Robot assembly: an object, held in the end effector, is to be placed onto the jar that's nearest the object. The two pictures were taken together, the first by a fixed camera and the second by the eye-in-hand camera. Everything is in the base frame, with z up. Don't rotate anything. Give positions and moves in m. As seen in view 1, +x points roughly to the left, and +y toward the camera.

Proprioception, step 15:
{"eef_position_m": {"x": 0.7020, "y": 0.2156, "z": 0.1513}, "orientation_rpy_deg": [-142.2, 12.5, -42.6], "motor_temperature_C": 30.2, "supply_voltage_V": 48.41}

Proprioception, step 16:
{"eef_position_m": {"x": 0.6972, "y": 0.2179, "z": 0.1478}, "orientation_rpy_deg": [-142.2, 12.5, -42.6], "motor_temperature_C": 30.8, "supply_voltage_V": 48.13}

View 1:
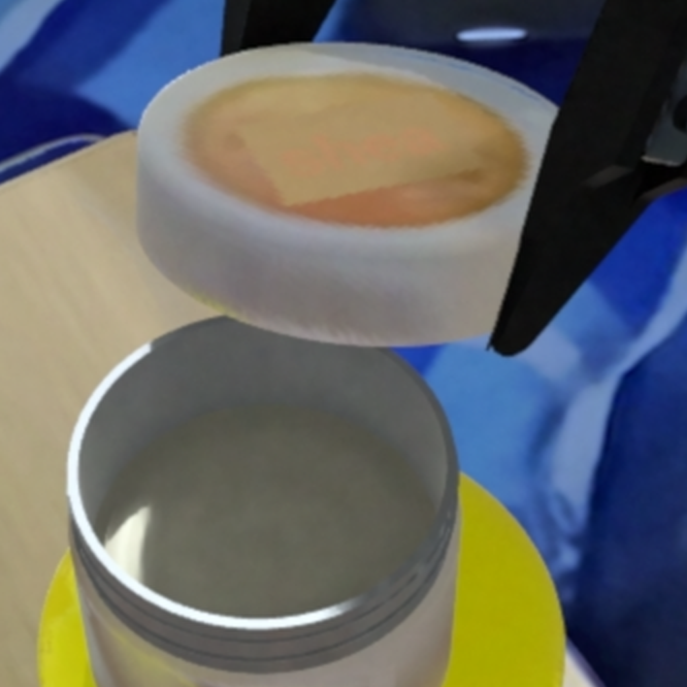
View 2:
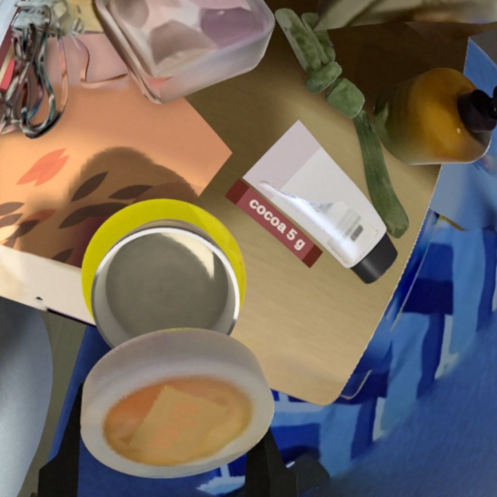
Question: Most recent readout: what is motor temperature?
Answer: 30.8 C
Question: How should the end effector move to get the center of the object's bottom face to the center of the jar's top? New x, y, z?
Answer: {"x": 0.7083, "y": 0.2459, "z": 0.1224}
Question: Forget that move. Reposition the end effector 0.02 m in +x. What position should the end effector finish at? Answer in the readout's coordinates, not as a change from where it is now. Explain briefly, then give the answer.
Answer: Now at {"x": 0.6972, "y": 0.2179, "z": 0.1478}
Move by {"x": 0.0200, "y": 0.0000, "z": 0.0000}
x: 0.6972 + 0.0200 = 0.7172
y: 0.2179 + 0.0000 = 0.2179
z: 0.1478 + 0.0000 = 0.1478
Answer: {"x": 0.7172, "y": 0.2179, "z": 0.1478}
